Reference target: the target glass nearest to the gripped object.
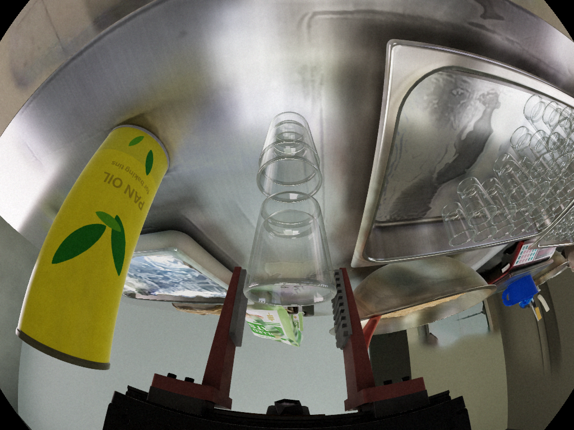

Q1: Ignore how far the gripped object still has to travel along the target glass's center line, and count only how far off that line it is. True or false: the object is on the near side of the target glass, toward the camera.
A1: True
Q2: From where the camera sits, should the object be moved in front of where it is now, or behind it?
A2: behind
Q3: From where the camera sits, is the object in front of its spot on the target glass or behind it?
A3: in front
